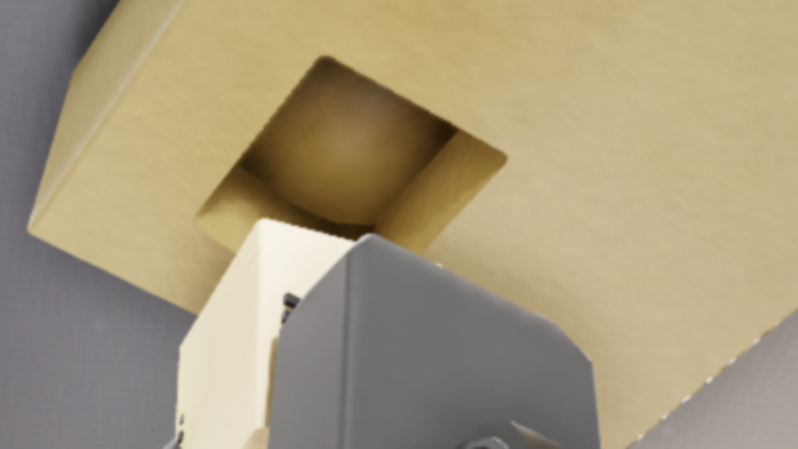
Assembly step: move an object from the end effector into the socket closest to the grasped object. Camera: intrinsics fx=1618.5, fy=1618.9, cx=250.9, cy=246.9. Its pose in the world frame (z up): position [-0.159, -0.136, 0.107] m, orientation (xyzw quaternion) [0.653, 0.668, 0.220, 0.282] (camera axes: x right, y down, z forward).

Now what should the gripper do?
Tilt the object's tail end 5 degrees left and 9 degrees toward the camera, pivoting on its leading end. Twist it 9 degrees clockwise, as seen from its tail end. Move the object 2 mm right and 5 mm toward the camera. Then slide it straight in.
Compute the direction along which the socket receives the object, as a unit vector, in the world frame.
[0.00, 0.00, -1.00]
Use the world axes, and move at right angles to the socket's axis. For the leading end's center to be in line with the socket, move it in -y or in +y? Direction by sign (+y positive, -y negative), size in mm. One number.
2
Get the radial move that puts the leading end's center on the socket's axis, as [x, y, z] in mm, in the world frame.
[-4.5, 2.0, 0.0]
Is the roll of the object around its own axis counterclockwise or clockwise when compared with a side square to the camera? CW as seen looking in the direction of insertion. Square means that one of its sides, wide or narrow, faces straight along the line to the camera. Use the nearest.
clockwise
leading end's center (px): [305, 311]
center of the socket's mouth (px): [340, 196]
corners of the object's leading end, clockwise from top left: [259, 216], [445, 265], [345, 394], [175, 354]
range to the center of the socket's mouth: 11.3 cm
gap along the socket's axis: 7 mm
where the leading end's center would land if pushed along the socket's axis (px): [311, 243]
